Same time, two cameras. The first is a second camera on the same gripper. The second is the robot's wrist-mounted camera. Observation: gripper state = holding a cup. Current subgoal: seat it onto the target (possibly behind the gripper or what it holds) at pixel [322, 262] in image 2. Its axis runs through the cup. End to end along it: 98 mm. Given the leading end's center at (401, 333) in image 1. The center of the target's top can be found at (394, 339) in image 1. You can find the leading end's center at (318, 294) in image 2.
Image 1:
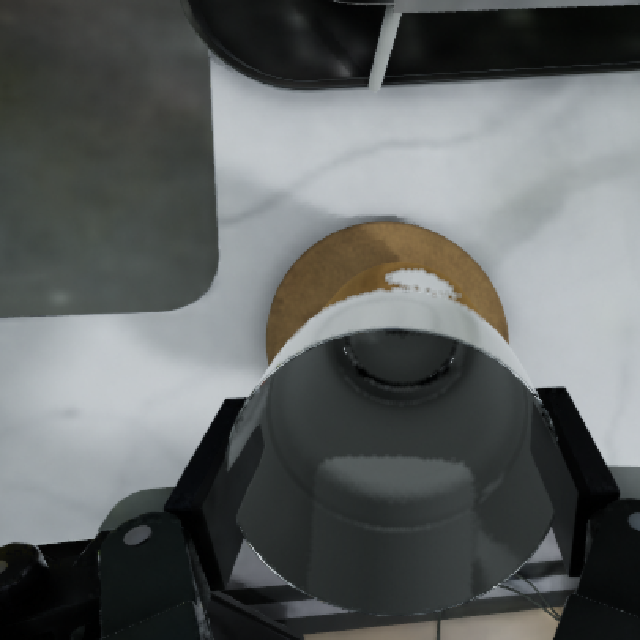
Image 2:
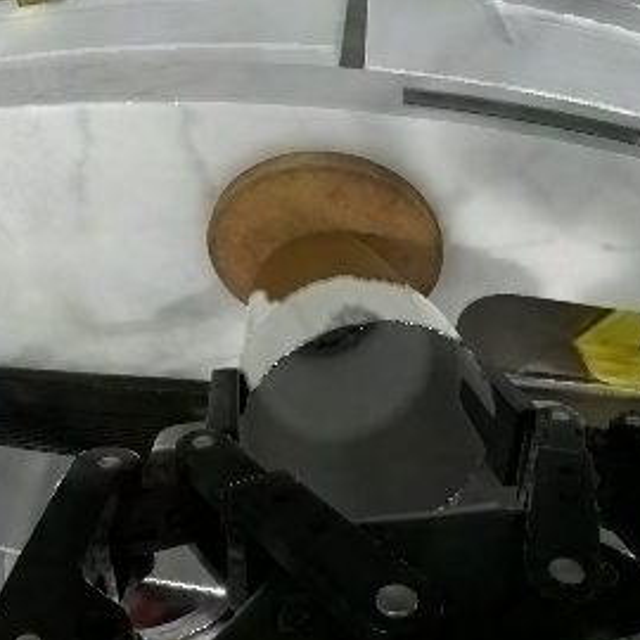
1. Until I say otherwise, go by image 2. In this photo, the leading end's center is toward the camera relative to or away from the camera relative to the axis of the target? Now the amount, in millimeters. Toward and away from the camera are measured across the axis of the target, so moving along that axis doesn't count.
toward, 0.4 mm

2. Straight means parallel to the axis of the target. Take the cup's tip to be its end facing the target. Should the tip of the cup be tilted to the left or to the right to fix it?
The tip should be tilted to the right.

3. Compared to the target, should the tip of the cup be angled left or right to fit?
Right.

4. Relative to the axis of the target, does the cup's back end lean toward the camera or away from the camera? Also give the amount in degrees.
toward, 28°
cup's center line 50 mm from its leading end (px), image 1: (399, 389)
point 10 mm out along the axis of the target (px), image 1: (398, 335)
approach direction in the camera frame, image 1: [-0.20, 0.11, 0.97]
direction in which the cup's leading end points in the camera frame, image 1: [-0.01, -0.36, 0.93]
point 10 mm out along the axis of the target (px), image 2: (320, 279)
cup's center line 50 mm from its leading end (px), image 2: (339, 353)
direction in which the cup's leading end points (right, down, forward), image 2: [-0.04, -0.47, 0.88]
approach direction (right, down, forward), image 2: [0.17, -0.81, 0.57]
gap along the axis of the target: 18.6 mm
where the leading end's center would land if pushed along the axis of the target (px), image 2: (323, 261)
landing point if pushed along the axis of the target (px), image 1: (393, 340)
